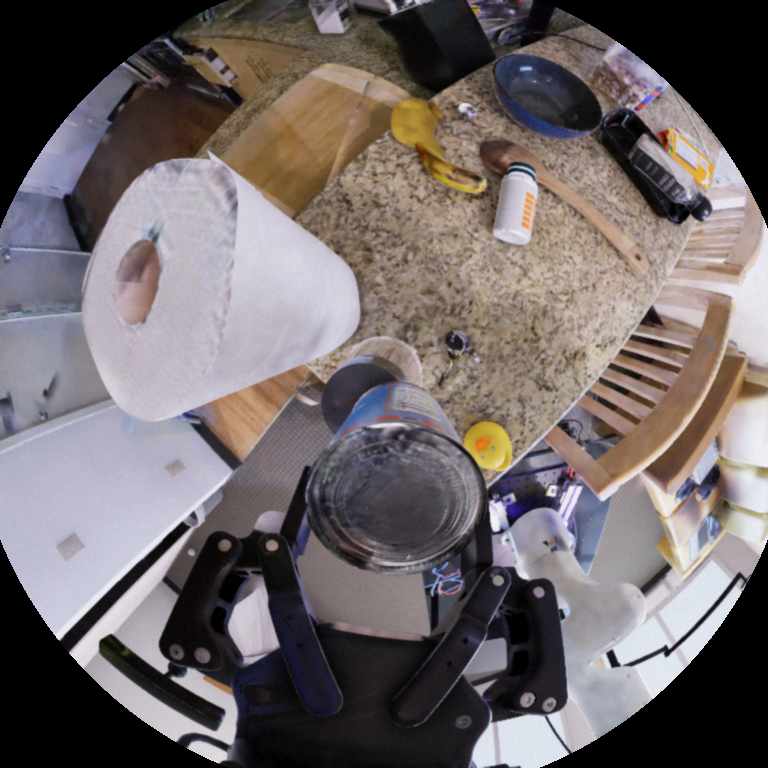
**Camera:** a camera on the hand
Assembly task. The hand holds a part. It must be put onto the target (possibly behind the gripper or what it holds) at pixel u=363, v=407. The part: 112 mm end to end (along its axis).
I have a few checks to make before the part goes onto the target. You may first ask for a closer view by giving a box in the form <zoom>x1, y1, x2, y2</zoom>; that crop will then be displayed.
<zoom>210, 260, 520, 570</zoom>
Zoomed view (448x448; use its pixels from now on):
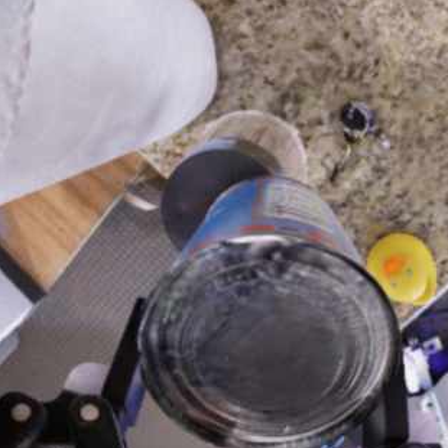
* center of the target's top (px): (221, 213)
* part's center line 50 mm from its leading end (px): (270, 281)
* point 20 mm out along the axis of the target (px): (214, 224)
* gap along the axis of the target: 13.6 mm
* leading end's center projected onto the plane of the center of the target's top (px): (272, 237)
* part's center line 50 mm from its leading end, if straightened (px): (263, 288)
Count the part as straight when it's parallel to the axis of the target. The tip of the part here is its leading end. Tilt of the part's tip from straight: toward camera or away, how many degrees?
Away, 4.8°
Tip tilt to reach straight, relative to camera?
4.8° toward the camera.
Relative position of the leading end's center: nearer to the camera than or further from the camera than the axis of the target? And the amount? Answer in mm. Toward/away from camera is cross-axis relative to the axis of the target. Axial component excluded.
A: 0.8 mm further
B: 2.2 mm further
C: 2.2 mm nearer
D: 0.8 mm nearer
B
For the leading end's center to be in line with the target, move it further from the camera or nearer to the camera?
nearer
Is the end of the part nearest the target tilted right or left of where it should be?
left
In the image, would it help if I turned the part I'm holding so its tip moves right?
Yes
